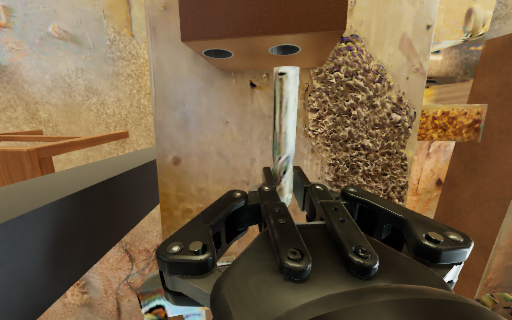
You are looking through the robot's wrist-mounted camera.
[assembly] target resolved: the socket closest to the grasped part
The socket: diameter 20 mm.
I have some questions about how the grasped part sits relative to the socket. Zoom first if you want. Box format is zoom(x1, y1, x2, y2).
zoom(220, 20, 350, 150)
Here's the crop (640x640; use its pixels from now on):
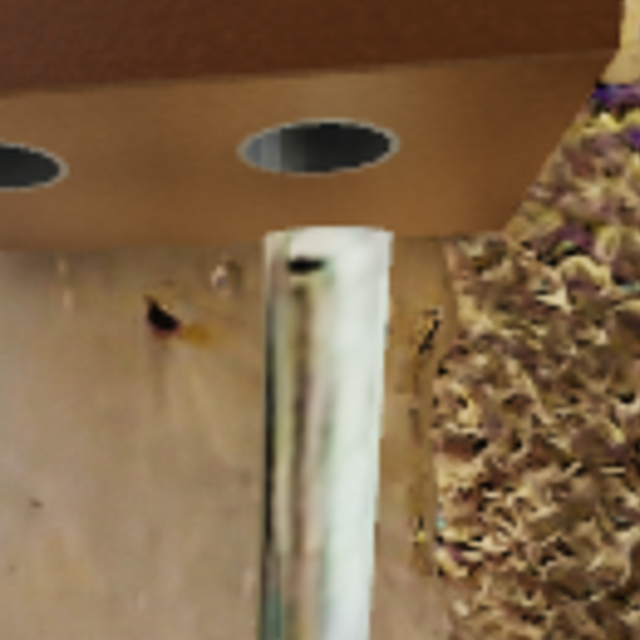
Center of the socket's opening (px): (317, 149)
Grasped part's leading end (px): (327, 236)
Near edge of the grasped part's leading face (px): (328, 227)
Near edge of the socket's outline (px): (317, 123)
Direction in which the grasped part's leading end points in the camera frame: [0.00, -0.96, -0.30]
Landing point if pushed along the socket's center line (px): (329, 150)
